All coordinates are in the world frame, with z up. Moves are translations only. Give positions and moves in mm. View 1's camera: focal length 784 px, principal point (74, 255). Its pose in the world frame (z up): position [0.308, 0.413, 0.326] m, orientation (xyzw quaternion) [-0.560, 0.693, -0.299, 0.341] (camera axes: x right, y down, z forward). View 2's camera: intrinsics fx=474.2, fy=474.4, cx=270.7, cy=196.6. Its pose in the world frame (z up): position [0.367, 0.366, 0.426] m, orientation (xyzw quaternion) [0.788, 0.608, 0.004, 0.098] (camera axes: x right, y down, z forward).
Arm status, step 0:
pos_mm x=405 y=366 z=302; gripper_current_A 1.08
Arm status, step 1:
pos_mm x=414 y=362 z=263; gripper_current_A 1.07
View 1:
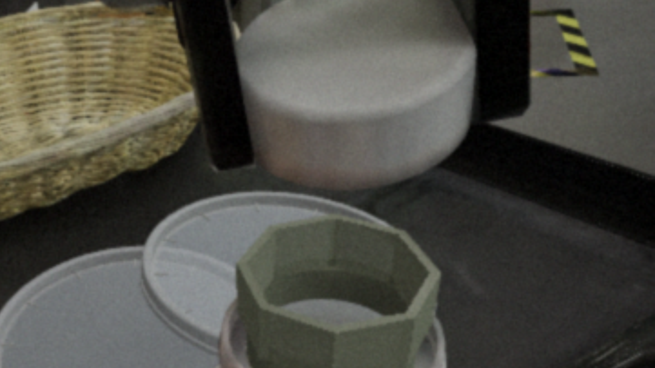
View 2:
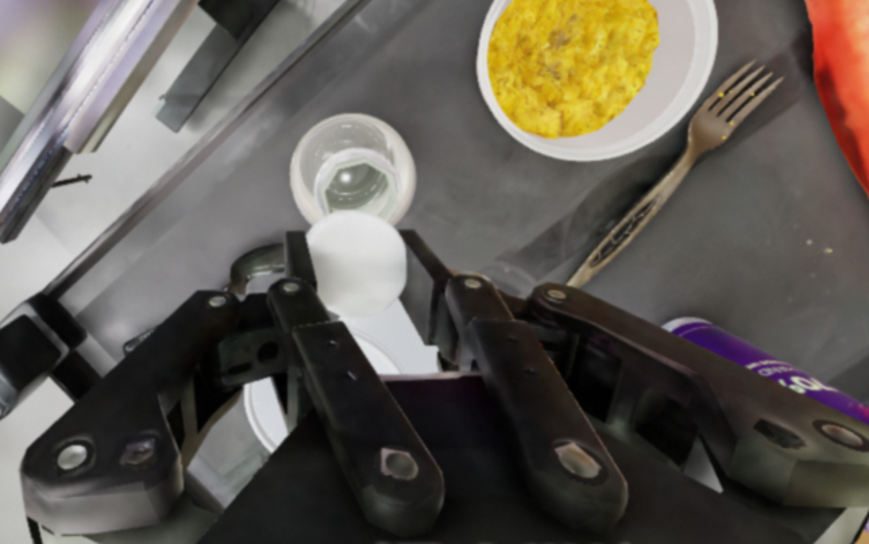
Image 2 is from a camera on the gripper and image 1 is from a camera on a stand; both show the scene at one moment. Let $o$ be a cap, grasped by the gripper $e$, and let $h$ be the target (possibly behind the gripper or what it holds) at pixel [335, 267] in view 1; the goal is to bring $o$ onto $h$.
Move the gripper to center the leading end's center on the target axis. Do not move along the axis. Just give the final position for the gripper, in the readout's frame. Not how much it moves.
x=396 y=371 z=263
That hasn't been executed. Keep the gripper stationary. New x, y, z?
x=414 y=362 z=263
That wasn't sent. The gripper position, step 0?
x=405 y=366 z=302
